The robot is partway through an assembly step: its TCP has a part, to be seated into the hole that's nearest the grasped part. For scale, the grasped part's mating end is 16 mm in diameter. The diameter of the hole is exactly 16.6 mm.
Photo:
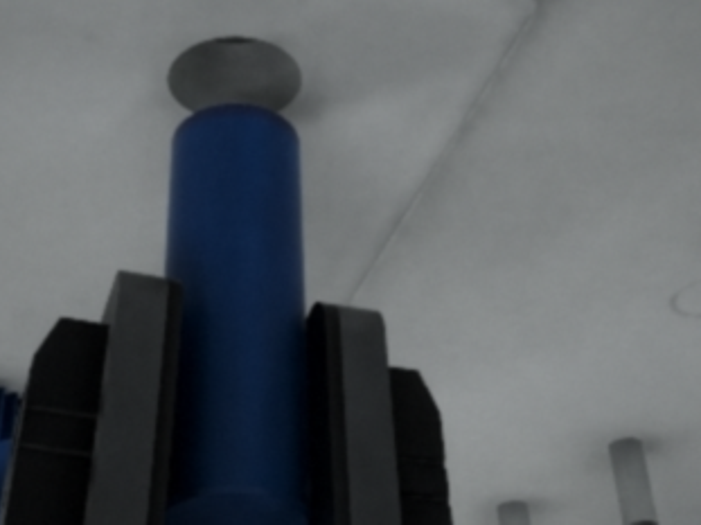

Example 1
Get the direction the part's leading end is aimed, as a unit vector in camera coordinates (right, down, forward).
[-0.04, -0.73, 0.68]
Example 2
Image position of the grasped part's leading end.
(236, 143)
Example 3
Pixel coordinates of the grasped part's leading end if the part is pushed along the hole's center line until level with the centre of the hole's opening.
(236, 90)
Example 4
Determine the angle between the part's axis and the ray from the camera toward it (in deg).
49
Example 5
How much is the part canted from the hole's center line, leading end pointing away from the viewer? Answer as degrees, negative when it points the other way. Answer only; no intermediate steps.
4
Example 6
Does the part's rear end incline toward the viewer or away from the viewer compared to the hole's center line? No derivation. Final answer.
toward
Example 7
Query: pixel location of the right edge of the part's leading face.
(300, 144)
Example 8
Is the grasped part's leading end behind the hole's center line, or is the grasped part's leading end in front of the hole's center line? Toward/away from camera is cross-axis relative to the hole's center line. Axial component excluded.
behind
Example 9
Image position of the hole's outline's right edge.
(301, 81)
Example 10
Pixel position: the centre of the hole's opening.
(234, 81)
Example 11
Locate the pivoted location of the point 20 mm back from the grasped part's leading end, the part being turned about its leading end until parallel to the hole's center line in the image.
(236, 283)
